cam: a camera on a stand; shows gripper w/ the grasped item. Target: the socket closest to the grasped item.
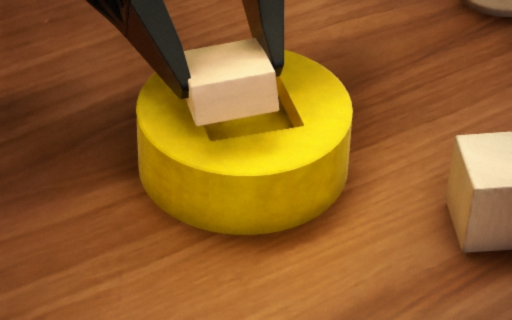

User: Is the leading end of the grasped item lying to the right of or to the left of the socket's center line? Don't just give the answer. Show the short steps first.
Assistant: Bottom at [229, 100], socket at [244, 105]
Gap along the axis ≈ 8.9 mm
Pushed straight in, it lands at [229, 121]
Its miss has a component of 14.6 px to the left
Scale that way ≈ 2.85 px/mm
Offset = 14.6 / 2.85 = 5.1 mm
Answer: Left
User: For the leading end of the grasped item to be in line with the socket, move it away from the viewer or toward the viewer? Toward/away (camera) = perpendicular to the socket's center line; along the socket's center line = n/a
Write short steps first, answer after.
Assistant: Bottom at [229, 100], socket at [244, 105]
Gap along the axis ≈ 8.9 mm
Pushed straight in, it lands at [229, 121]
Its miss has a component of 16.2 px toward the viewer
Scale that way ≈ 1.74 px/mm
Offset = 16.2 / 1.74 = 9.3 mm
Answer: Away
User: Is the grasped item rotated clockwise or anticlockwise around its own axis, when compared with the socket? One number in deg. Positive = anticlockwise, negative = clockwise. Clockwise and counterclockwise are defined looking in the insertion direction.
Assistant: -4
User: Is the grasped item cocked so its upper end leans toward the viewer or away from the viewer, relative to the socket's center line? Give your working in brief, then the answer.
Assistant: Bottom at [229, 100]
10 mm back along its center line: [226, 75]
If it were straight, that would be at [230, 77]
The difference has a component of 2.8 px away from the viewer
At about 1.74 px/mm, that's 2.8 / 1.74 = 1.6 mm
Its upper end leans asin(1.6 / 10) = 9° that way, so its bottom points toward the viewer
Answer: Away
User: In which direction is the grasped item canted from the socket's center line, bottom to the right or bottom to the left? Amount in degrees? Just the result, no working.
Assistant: Right, 7 degrees
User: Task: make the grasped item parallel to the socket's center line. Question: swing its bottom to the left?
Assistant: Yes
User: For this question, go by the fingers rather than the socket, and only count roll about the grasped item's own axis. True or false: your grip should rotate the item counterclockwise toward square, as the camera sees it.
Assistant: True
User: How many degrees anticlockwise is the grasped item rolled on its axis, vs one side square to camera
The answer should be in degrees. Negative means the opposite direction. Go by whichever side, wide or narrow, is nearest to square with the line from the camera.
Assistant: +8
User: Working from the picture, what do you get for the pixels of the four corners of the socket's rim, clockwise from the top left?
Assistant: [186, 85], [277, 71], [304, 125], [210, 141]
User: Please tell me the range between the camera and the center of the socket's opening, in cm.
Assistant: 50.6 cm
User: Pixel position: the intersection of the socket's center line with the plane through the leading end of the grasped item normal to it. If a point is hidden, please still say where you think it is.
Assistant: [244, 85]
